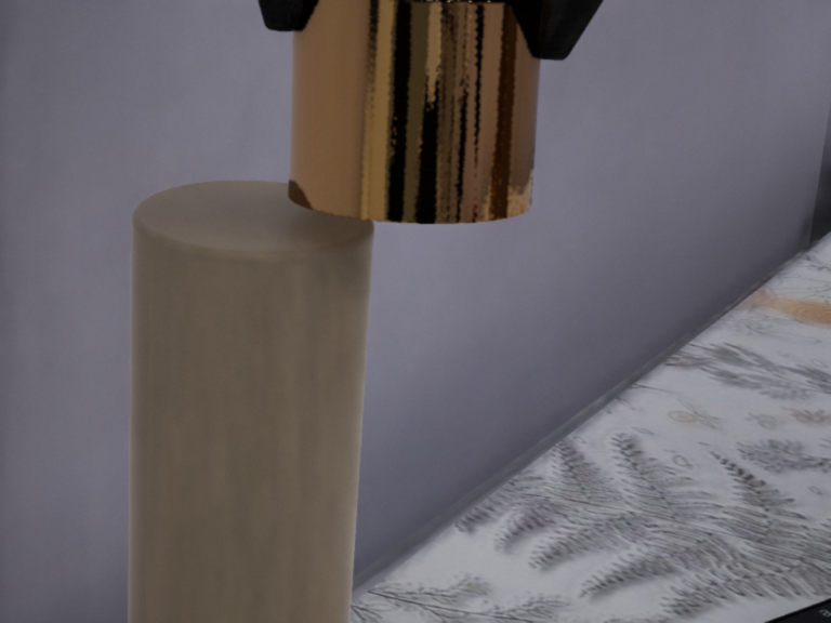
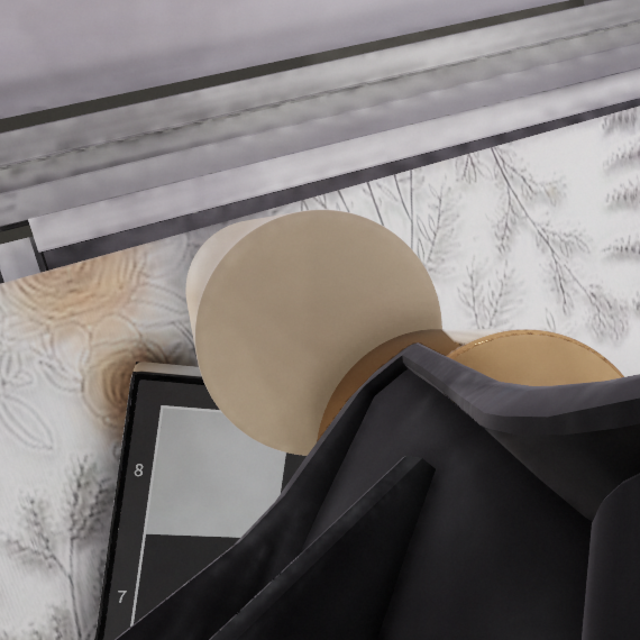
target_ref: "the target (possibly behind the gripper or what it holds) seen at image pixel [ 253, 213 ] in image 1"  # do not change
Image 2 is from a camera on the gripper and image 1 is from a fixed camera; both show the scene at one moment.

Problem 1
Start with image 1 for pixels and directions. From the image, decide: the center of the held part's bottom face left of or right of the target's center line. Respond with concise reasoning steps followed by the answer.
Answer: Leading end at [409, 199], target at [253, 213]
Gap along the axis ≈ 5.2 mm
Pushed straight on, it lands at [408, 227]
Its miss has a component of 154.8 px right
Scale that way ≈ 5.66 px/mm
Offset = 154.8 / 5.66 = 27.3 mm
=> right
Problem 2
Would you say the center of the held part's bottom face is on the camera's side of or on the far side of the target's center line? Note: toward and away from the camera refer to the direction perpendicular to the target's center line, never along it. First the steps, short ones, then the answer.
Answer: Leading end at [409, 199], target at [253, 213]
Gap along the axis ≈ 5.2 mm
Pushed straight on, it lands at [408, 227]
Its miss has a component of 6.0 px towards the camera
Scale that way ≈ 1.77 px/mm
Offset = 6.0 / 1.77 = 3.4 mm
=> camera's side
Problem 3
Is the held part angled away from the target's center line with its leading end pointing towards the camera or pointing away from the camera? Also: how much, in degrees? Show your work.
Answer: If it were straight, the held part would be seen about 73° from end-on
It's seen about 80° from end-on
Its rear end leans 80 - 73 = 7° away from the camera, so its leading end points towards the camera
=> towards, 7°
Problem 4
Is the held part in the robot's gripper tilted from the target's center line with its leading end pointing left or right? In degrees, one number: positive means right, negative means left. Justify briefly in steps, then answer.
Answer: Leading end at [409, 199]
30 mm back along its center line: [417, 27]
If it were straight, that would be at [421, 30]
The difference has a component of 3.4 px left
At about 5.88 px/mm, that's 3.4 / 5.88 = 0.6 mm
Its rear end leans asin(0.6 / 30) = 1° that way, so its leading end points right
=> 1
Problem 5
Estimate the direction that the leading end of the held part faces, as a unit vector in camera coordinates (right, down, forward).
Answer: [-0.04, 0.97, 0.25]
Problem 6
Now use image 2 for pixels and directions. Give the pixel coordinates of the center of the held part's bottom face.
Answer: [435, 451]
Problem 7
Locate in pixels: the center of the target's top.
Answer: [325, 334]
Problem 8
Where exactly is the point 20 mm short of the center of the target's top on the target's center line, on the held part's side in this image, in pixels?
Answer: [347, 349]
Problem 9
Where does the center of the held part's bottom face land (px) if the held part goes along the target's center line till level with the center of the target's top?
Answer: [427, 444]
